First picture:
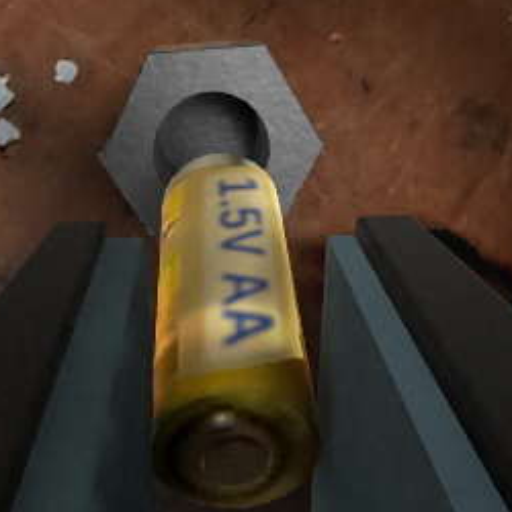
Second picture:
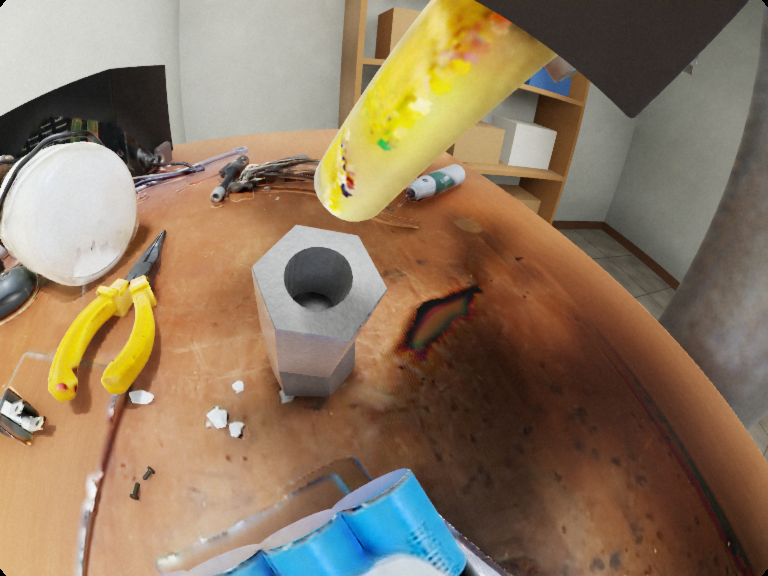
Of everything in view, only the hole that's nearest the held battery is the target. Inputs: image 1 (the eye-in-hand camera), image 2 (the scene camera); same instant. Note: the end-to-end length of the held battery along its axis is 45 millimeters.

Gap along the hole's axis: 33.3 mm
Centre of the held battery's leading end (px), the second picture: (351, 188)
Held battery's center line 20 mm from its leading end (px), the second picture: (415, 112)
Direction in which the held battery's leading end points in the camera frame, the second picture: [-0.48, 0.27, 0.83]
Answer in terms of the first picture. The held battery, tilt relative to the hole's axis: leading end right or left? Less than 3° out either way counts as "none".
none
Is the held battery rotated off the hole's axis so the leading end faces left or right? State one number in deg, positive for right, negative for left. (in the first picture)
-0.4
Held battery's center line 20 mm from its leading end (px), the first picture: (225, 294)
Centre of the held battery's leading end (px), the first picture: (220, 205)
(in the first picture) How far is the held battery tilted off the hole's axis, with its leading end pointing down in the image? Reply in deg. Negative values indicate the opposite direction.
-15.6
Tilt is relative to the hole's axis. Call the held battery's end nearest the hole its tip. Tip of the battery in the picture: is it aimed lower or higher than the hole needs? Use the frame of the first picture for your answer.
higher
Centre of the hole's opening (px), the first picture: (211, 153)
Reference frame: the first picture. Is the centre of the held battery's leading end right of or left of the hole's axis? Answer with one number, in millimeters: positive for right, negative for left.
0.4
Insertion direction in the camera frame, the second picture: [-0.28, 0.45, 0.85]
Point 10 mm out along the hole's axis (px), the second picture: (325, 256)
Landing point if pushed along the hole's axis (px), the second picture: (326, 280)
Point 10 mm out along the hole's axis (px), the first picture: (212, 163)
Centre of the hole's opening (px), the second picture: (320, 277)
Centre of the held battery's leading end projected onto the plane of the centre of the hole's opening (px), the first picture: (214, 163)
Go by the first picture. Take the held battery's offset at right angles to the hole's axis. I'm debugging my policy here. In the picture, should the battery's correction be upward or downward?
Upward
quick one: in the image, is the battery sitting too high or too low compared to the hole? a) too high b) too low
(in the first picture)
b
